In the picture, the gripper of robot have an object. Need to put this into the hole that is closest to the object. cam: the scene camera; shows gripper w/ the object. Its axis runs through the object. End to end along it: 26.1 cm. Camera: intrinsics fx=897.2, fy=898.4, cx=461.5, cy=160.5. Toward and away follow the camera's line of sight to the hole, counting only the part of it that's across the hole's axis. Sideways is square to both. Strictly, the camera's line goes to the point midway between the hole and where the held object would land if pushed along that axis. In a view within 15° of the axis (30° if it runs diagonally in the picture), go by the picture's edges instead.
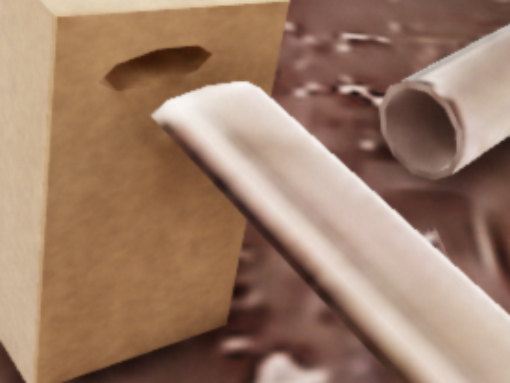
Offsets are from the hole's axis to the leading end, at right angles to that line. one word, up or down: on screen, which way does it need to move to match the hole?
down
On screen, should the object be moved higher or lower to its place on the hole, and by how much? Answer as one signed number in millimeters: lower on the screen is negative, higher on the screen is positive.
-1.3 mm
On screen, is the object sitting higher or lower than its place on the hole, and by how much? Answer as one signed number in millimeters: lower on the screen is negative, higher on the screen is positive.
+1.3 mm
